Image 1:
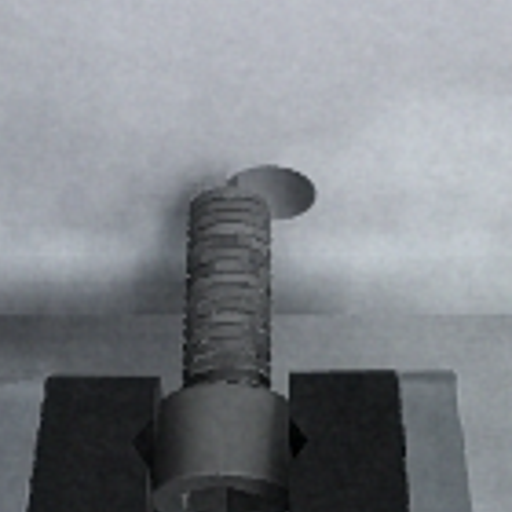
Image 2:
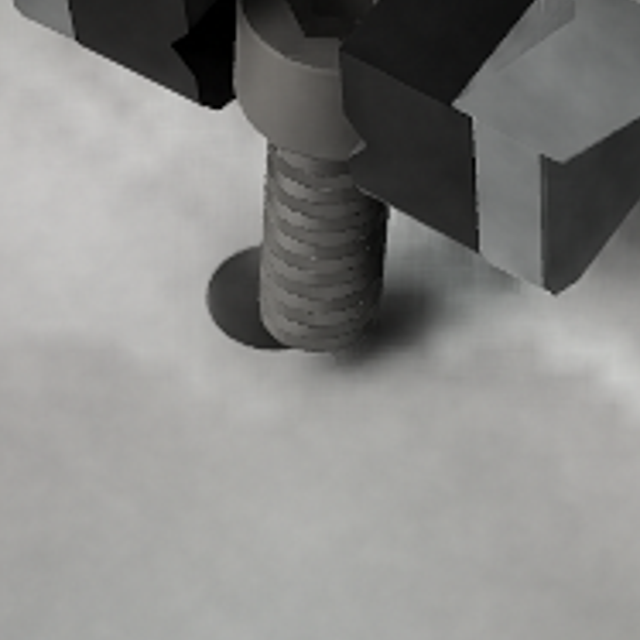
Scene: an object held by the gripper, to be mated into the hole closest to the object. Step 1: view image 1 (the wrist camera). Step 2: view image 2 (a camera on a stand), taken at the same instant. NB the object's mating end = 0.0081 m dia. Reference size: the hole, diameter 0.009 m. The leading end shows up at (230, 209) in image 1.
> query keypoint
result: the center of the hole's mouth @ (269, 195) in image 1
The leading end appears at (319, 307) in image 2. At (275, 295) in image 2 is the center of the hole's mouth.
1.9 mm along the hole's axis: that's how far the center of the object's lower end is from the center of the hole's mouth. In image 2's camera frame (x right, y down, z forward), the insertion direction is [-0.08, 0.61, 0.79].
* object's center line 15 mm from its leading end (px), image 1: (227, 354)
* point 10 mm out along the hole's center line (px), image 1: (268, 282)
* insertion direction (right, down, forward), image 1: [0.02, -0.66, 0.75]
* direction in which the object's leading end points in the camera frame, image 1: [0.01, -0.73, 0.68]
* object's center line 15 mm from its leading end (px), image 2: (331, 151)
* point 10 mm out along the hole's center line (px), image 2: (274, 203)
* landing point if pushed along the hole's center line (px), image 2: (319, 325)
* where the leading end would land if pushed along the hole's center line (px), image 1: (230, 192)
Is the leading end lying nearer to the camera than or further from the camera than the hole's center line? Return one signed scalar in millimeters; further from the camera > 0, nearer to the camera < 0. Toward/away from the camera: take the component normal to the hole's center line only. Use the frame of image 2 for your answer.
-2.5
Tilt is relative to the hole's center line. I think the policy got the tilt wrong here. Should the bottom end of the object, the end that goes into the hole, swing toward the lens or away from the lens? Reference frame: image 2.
away
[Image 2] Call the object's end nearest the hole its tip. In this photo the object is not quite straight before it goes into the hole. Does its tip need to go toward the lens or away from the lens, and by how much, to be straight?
Away from the lens, 5°
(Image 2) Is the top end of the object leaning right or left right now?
Right
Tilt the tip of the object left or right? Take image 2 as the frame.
Right
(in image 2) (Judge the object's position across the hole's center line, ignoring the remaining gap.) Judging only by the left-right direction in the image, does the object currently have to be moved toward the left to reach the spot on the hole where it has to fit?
Yes
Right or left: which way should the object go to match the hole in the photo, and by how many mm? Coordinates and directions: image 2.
Left, 3.0 mm
